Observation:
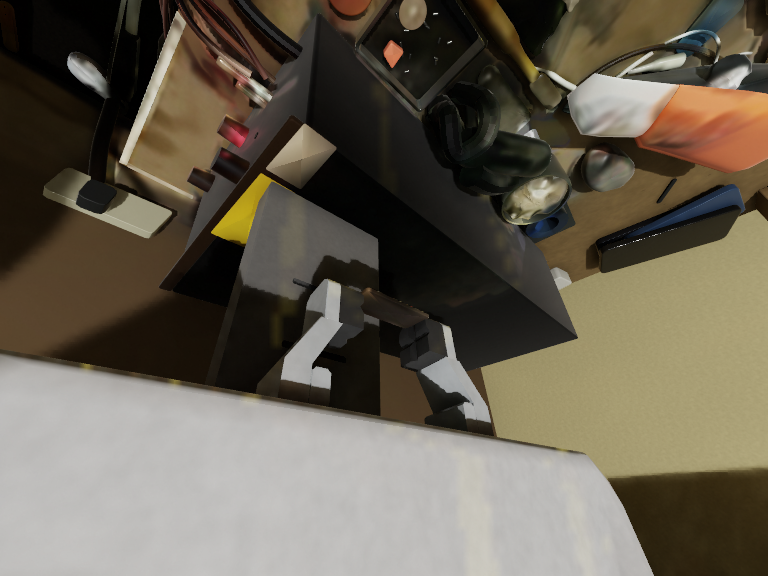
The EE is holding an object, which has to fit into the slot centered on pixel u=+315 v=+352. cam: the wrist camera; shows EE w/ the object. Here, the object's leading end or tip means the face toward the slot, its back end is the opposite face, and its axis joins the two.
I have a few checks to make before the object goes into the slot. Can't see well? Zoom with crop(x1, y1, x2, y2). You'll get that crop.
crop(240, 240, 450, 450)
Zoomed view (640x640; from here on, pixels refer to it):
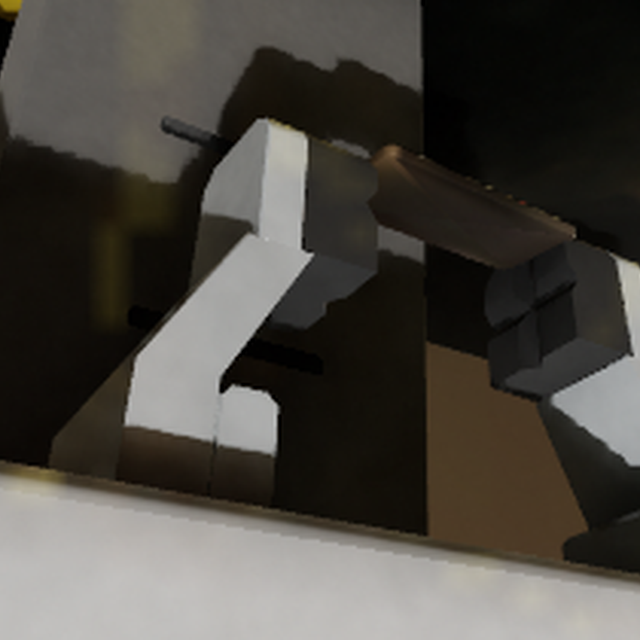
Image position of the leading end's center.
x=414, y=234
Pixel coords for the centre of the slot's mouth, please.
x=231, y=342
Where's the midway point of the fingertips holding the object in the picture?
x=435, y=209
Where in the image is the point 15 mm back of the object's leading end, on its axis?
x=484, y=194
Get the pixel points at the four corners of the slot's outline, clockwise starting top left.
x=129, y=303, x=323, y=357, x=322, y=376, x=126, y=325
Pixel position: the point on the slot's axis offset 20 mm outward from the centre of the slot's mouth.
x=307, y=294
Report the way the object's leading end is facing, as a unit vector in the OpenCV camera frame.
[-0.60, 0.39, 0.69]
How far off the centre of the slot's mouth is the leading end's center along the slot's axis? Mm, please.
30 mm
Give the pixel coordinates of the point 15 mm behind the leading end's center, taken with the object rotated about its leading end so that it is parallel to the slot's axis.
x=488, y=188
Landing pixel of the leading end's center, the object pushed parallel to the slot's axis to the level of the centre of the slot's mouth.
x=292, y=310
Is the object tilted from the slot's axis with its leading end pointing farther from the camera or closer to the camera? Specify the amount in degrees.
farther, 5°
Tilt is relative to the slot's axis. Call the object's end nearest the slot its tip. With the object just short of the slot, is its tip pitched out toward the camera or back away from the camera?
Back away from the camera
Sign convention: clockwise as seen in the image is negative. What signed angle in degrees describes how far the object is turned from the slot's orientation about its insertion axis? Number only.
-2
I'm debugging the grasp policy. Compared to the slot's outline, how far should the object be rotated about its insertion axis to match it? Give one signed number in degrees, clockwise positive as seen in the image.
-2°
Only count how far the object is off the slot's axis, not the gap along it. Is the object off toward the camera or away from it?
away
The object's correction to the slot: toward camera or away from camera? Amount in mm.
Toward camera, 13 mm.
